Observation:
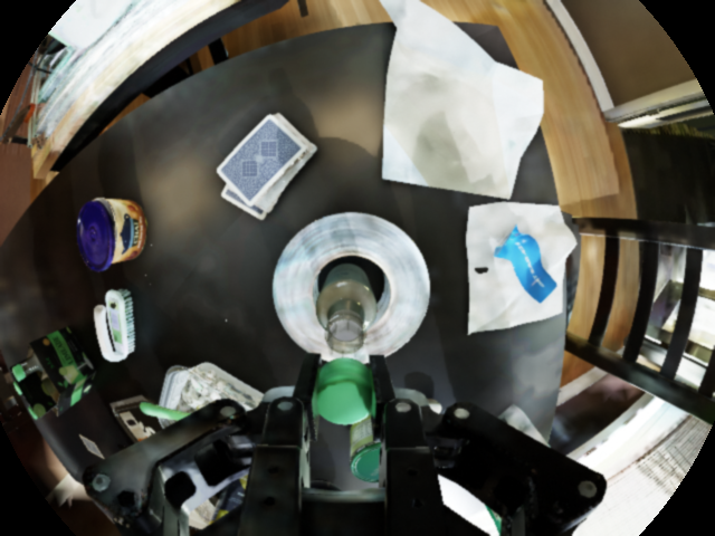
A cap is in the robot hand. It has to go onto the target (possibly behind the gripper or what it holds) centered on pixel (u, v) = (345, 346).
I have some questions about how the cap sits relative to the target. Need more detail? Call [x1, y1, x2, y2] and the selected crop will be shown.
[300, 310, 420, 430]
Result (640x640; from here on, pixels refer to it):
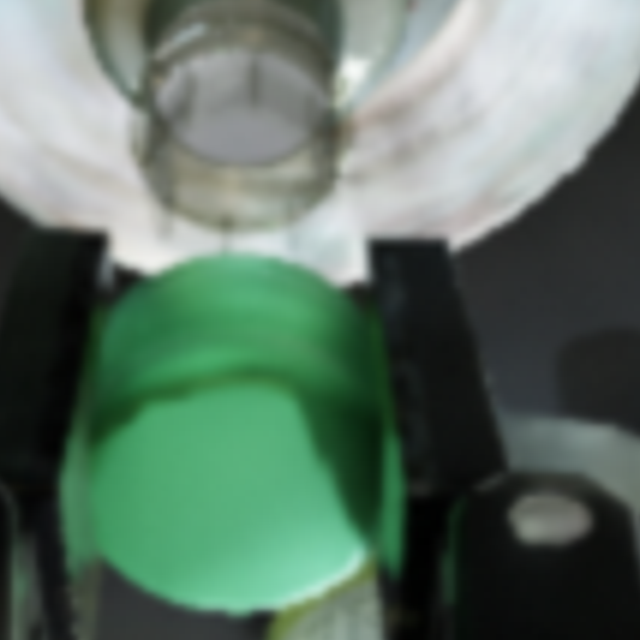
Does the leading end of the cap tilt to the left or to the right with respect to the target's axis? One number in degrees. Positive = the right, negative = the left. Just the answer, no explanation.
-1
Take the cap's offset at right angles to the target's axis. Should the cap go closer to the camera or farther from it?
Closer
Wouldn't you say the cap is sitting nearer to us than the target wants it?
No
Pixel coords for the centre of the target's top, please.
(239, 195)
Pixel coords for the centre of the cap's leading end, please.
(236, 373)
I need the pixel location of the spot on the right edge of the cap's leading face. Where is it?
(381, 374)
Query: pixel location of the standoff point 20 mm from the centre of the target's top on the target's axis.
(236, 292)
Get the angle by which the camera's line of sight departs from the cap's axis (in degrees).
34°
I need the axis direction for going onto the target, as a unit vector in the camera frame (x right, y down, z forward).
[-0.03, -0.16, 0.99]
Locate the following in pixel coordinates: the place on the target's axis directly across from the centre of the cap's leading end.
(235, 317)
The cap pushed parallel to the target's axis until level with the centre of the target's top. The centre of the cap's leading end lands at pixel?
(240, 245)
